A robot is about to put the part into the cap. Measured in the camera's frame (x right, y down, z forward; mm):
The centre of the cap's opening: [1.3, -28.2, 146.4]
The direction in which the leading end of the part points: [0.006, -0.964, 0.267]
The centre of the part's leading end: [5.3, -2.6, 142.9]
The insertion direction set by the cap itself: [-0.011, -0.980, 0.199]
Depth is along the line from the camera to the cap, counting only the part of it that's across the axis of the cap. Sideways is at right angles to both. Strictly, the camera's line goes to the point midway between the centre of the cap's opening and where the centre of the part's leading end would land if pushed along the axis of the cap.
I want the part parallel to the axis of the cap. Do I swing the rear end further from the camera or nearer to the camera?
Further

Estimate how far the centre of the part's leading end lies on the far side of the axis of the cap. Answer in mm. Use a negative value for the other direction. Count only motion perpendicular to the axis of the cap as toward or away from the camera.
2

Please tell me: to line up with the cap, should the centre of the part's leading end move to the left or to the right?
Left

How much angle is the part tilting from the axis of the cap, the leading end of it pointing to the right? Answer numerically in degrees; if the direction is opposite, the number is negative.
0.9
